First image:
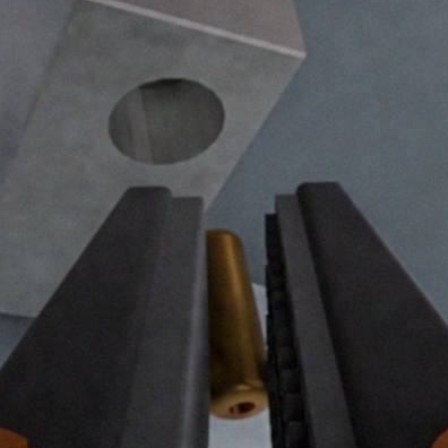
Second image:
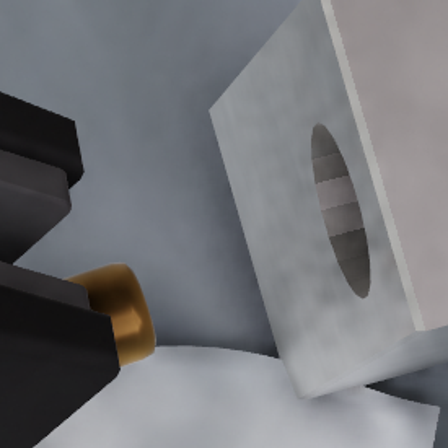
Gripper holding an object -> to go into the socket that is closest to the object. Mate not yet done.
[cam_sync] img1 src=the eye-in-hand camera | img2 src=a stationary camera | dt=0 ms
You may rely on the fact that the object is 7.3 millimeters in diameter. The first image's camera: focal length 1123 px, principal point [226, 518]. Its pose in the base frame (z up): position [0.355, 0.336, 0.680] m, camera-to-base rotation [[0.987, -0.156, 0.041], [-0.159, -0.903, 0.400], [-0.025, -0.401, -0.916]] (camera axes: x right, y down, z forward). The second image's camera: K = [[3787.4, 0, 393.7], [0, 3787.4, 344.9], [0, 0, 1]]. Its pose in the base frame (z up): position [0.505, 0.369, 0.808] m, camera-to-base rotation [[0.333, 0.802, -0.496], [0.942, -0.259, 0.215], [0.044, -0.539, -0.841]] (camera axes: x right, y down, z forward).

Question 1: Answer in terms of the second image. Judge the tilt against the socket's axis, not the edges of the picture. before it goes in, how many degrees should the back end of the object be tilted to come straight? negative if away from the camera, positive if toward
+3°

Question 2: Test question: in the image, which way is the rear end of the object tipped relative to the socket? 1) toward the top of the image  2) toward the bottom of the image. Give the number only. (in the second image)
2

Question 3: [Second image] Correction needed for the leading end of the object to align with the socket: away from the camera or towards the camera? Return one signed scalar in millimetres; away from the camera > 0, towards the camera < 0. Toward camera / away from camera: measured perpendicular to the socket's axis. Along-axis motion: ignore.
-0.4

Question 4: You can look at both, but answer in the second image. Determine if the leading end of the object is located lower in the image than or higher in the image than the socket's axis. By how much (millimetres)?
2.9 mm lower

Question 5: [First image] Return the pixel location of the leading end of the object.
[209, 244]

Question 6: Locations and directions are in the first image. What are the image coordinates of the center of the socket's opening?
[166, 123]

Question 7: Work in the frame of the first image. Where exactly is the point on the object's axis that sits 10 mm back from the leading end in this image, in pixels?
[225, 326]

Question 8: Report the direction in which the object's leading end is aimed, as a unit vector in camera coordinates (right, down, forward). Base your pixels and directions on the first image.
[-0.18, -0.93, 0.33]

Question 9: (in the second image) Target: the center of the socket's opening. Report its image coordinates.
[340, 211]

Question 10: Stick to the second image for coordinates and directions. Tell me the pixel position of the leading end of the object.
[143, 306]

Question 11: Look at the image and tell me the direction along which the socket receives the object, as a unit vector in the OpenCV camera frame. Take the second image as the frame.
[0.94, -0.26, 0.21]

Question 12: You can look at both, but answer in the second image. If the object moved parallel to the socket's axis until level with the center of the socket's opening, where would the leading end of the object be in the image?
[349, 250]

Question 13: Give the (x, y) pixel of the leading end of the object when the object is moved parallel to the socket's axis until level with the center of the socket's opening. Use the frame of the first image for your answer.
[187, 133]
